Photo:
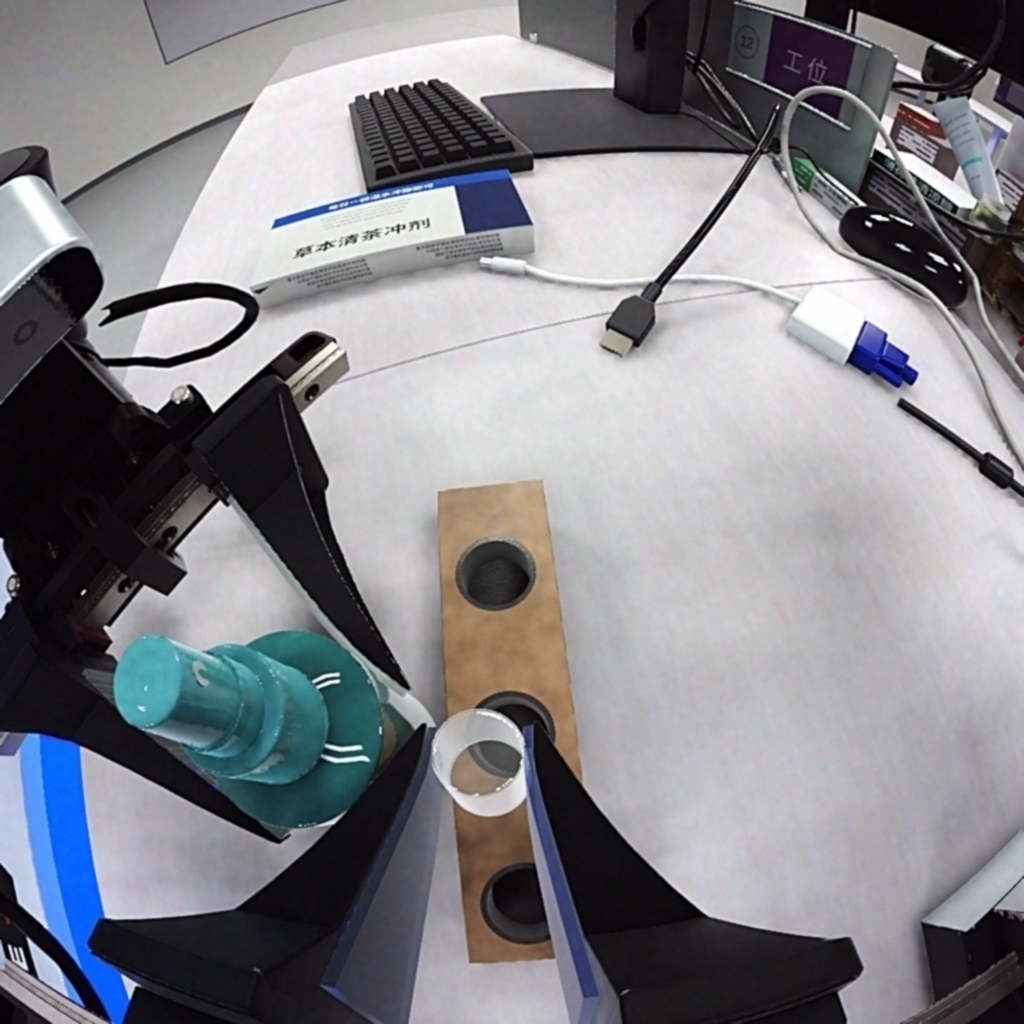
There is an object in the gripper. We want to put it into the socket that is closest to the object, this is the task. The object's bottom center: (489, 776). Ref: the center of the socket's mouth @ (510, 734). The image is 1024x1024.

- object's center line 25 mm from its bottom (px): (477, 751)
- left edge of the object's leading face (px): (447, 775)
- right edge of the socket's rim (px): (549, 733)
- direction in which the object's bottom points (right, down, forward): [0.06, 0.66, 0.75]
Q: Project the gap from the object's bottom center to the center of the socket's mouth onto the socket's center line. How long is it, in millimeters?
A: Unclear from nearly end-on: roughly 4 to 20 mm. A side view would settle it.
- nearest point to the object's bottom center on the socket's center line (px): (506, 730)
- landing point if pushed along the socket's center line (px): (495, 775)
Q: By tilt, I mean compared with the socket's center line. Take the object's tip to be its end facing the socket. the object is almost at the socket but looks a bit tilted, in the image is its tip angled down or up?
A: its tip is angled down.
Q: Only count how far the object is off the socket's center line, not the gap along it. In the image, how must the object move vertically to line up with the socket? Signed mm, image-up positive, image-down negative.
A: +11.9 mm
